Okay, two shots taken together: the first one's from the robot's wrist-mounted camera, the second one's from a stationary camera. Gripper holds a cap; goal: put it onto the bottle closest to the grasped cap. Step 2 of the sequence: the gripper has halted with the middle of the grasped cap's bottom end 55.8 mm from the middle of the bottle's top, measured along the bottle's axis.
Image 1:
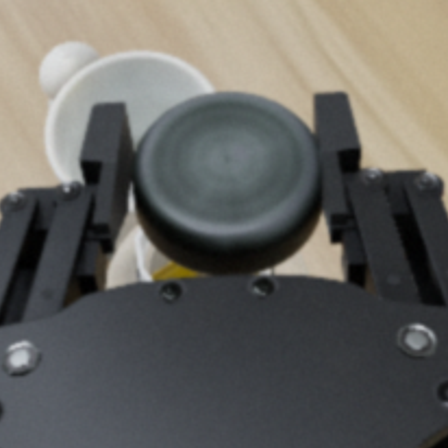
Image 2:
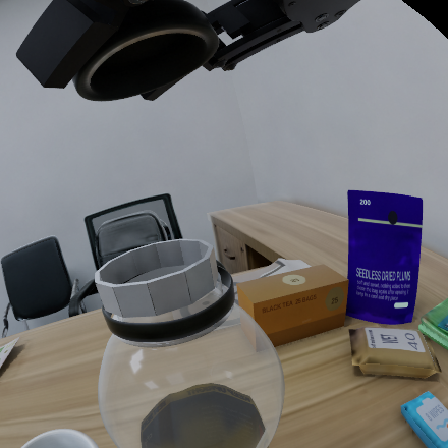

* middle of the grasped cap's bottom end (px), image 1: (228, 193)
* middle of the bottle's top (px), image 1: (197, 244)
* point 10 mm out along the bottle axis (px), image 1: (195, 231)
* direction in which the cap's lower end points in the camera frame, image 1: [0.02, 0.59, 0.81]
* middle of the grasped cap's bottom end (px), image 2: (149, 67)
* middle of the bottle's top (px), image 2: (152, 258)
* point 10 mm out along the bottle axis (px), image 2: (143, 225)
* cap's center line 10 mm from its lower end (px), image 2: (136, 42)
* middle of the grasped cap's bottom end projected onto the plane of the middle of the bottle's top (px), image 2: (193, 244)
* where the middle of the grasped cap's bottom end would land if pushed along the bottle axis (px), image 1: (232, 275)
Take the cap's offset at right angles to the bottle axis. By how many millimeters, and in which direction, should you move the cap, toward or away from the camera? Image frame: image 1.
10 mm away from the camera
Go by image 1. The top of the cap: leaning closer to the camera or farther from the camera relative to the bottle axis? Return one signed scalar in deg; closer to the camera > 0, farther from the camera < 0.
-9.9
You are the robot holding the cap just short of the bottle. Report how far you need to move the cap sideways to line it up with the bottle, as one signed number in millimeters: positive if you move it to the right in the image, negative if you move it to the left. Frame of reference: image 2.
-13 mm
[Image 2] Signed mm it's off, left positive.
-13 mm
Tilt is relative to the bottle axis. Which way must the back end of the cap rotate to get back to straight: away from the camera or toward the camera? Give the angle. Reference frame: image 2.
Toward the camera, 4.9°
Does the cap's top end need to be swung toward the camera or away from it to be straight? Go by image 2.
The top end needs to be swung toward the camera.
